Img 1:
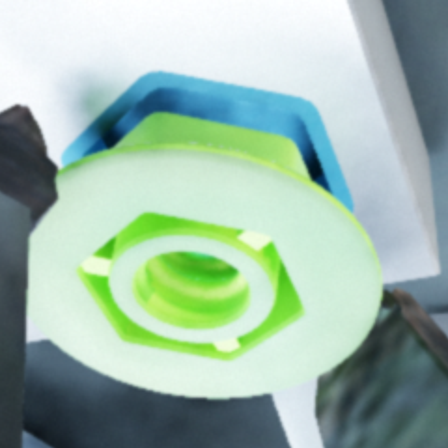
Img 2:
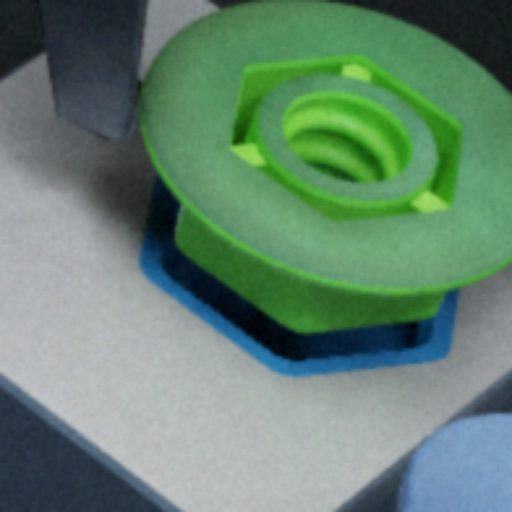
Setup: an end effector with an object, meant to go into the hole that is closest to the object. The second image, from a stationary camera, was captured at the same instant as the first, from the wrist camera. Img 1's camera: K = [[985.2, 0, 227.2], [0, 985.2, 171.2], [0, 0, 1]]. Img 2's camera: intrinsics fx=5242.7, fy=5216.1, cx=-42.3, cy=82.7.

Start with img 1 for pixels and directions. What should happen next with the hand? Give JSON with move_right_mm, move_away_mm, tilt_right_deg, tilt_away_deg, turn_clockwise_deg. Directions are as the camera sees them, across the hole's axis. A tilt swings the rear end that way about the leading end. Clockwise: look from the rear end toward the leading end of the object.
{"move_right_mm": 0.1, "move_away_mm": -0.3, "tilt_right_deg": 1, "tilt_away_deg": 0, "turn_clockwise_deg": 0}
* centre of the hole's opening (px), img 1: (208, 184)
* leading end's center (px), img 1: (205, 205)
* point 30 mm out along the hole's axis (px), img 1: (175, 428)
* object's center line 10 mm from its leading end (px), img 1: (193, 277)
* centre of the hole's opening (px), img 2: (303, 254)
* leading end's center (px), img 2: (313, 233)
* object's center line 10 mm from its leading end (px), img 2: (341, 152)
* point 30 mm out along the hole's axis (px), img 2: (398, 6)
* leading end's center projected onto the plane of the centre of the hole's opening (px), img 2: (304, 256)
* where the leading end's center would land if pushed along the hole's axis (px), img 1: (207, 186)
